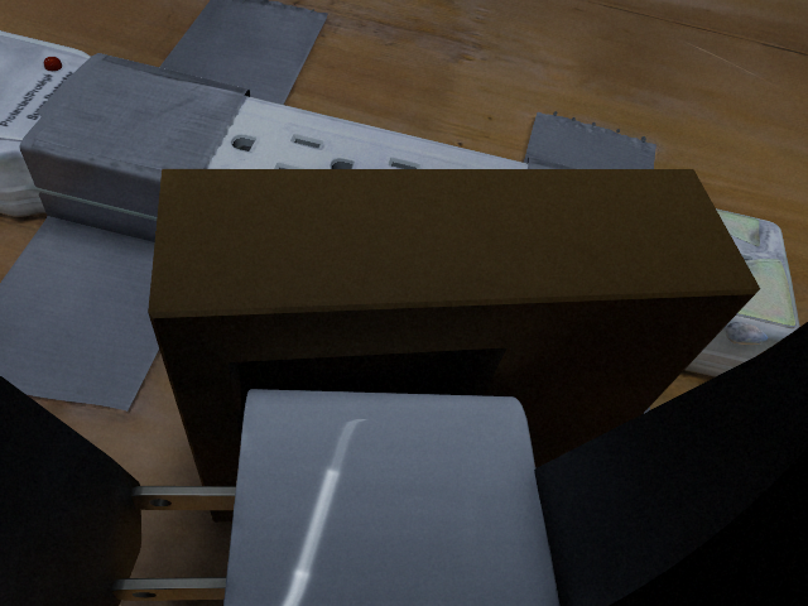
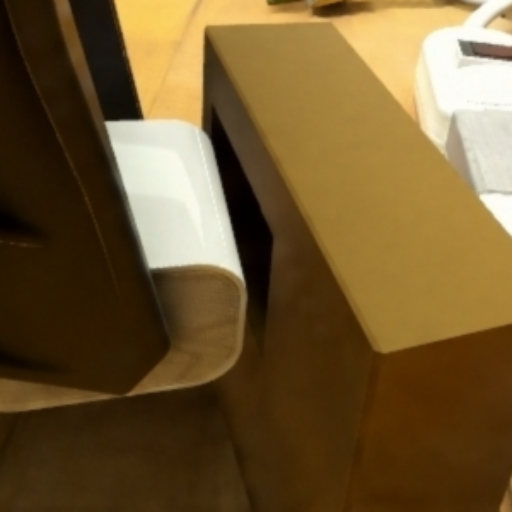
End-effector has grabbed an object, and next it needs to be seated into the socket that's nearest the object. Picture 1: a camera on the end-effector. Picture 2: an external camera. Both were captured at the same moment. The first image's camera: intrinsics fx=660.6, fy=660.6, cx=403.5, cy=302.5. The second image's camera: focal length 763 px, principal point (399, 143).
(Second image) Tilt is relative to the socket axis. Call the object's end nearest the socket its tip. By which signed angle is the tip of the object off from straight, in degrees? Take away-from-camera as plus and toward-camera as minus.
-4°
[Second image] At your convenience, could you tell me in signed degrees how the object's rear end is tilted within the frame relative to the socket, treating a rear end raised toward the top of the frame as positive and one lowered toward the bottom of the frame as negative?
+4°
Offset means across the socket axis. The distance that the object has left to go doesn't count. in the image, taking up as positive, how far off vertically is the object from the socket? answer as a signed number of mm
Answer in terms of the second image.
-2.9 mm
